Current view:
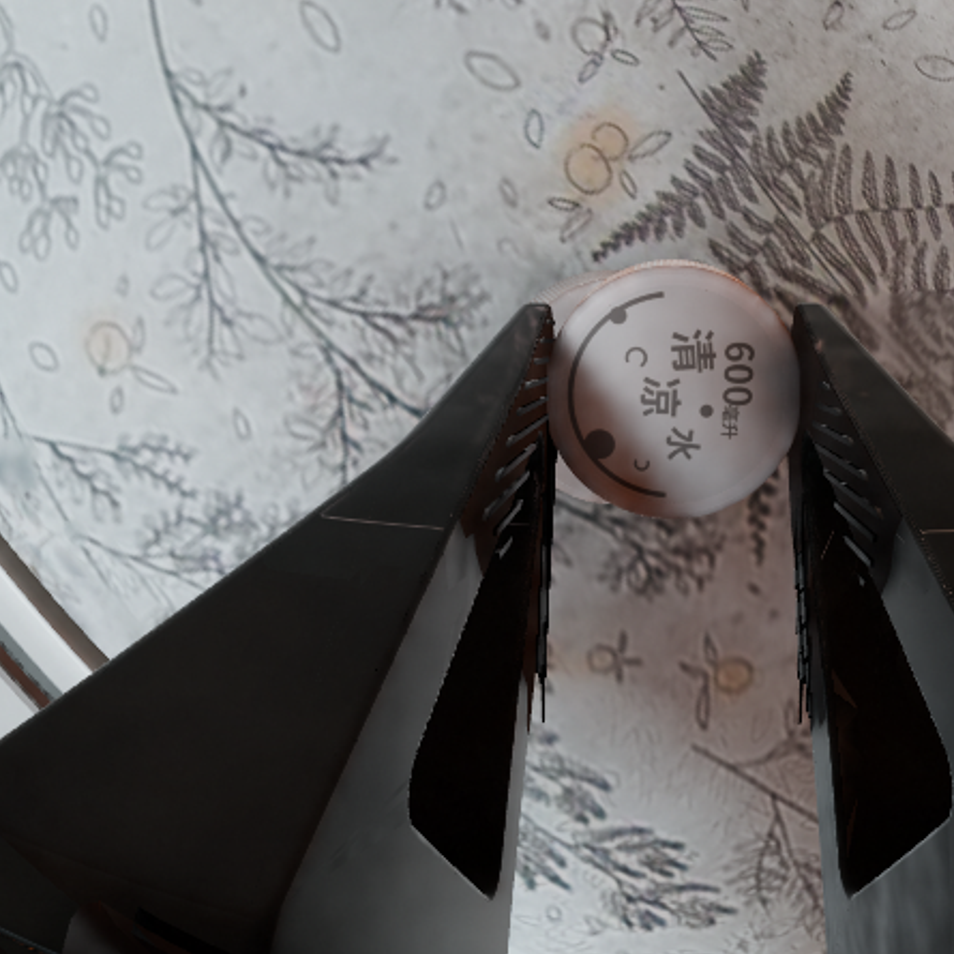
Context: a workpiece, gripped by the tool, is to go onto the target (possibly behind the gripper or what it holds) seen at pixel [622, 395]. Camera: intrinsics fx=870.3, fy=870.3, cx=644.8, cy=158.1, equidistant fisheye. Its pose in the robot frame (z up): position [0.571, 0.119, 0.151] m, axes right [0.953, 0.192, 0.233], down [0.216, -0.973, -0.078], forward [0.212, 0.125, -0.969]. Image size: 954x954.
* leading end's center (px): [671, 376]
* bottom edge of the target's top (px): [623, 506]
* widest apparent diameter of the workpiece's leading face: 235 px
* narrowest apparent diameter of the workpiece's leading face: 229 px
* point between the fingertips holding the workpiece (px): [673, 344]
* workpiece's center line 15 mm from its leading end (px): [673, 395]
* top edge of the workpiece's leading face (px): [671, 259]
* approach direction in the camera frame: [-0.23, 0.08, 0.97]
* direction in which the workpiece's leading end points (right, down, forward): [0.01, 0.11, 0.99]
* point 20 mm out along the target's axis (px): [652, 421]
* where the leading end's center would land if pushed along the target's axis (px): [616, 342]

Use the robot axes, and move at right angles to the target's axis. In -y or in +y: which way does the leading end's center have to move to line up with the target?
-y

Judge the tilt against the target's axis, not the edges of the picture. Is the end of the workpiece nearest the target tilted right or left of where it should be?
right

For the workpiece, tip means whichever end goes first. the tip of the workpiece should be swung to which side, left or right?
left

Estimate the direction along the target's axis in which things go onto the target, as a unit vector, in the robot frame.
[0.00, 0.00, -1.00]

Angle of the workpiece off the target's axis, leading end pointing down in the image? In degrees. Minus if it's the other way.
2

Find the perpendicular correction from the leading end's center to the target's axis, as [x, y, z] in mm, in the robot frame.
[2.8, -8.4, 0.0]

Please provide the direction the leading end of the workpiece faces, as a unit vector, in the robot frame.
[0.25, 0.02, -0.97]

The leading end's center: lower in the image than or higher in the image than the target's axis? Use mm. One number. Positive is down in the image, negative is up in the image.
-9

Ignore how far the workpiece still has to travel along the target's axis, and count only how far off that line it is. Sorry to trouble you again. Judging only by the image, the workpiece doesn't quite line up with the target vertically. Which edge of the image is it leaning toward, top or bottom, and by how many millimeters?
Top, 9 mm

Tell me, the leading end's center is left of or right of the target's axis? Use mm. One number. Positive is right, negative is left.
-1

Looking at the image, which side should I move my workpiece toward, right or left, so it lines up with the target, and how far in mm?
Right, 1 mm
